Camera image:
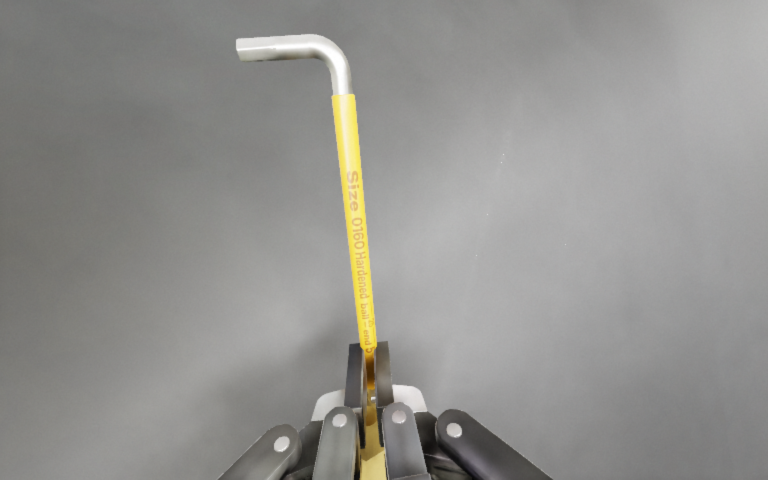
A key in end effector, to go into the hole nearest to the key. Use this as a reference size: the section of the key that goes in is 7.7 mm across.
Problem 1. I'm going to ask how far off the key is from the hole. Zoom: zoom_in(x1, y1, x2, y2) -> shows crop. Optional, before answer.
zoom_in(320, 360, 420, 460)
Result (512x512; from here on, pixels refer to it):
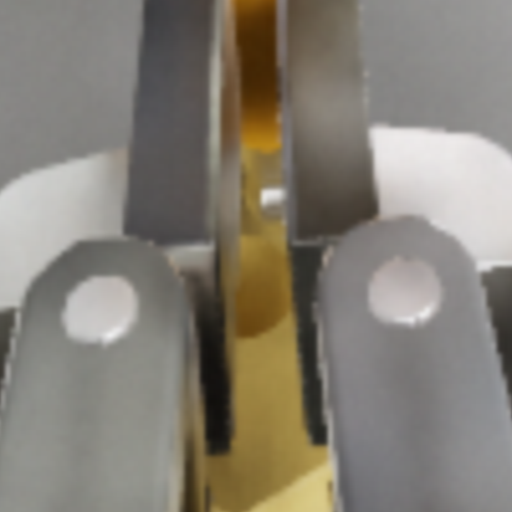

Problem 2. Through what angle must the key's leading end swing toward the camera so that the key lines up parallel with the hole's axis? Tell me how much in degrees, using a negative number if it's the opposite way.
2

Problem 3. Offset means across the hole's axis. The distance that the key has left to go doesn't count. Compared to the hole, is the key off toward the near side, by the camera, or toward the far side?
Toward the far side, 7.9 mm.

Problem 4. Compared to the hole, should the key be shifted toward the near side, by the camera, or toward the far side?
Toward the near side, 7.9 mm.

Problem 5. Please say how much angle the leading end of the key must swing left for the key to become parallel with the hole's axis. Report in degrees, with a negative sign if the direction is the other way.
4

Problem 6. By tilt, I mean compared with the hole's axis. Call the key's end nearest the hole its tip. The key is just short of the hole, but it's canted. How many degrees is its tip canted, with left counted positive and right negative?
-4°
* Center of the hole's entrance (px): [238, 285]
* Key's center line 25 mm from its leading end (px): [257, 12]
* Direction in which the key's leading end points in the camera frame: [0.06, 0.92, 0.39]
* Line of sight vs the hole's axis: 39 deg
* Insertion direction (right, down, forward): [-0.01, 0.93, 0.36]
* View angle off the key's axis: 40 deg
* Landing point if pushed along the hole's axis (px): [277, 213]
